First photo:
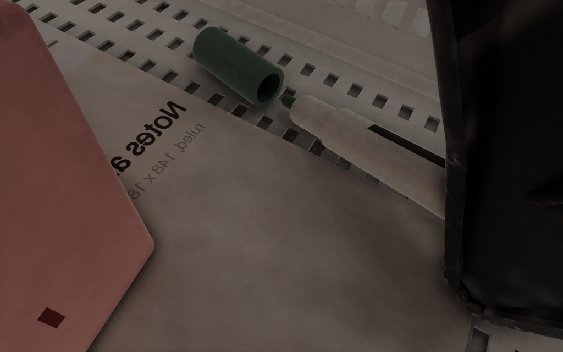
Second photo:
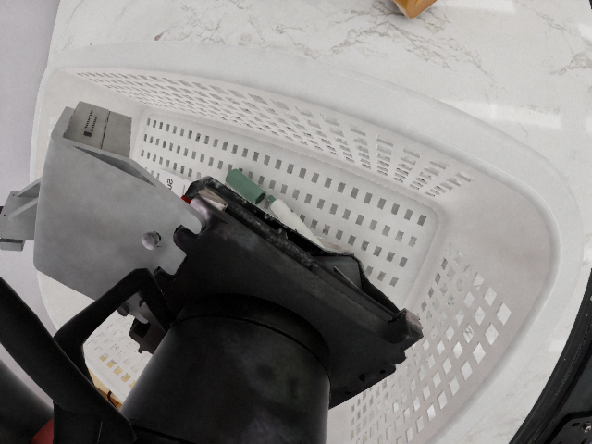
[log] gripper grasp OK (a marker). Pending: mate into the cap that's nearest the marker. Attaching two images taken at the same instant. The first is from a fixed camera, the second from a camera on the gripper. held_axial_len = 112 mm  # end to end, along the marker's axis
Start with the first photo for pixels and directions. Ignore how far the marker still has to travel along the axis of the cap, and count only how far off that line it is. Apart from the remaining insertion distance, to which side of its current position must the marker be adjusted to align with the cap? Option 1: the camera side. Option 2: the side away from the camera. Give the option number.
1

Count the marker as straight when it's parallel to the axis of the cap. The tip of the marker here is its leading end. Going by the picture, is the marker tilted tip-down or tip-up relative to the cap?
tip-down

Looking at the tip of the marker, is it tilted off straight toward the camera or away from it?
Away
